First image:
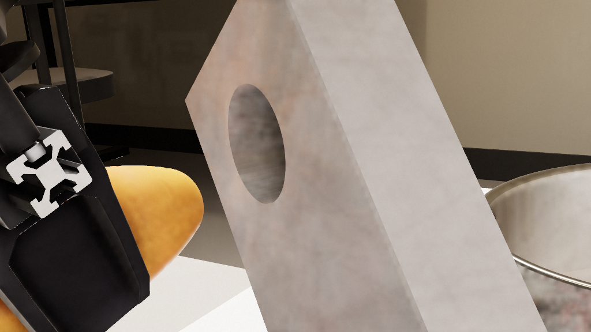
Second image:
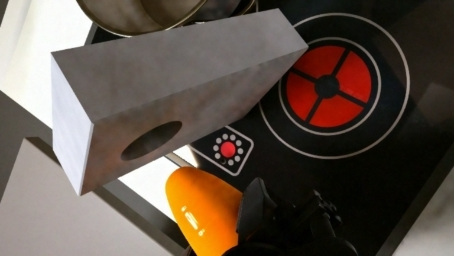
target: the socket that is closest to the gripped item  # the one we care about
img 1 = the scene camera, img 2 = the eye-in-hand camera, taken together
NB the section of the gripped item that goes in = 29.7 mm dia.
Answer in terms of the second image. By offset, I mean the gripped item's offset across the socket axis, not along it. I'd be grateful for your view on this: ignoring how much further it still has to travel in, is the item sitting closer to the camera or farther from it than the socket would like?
farther

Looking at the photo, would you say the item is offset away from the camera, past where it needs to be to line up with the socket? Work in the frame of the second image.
Yes

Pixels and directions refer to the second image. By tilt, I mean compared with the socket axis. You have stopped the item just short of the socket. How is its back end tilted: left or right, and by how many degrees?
Right, 12°
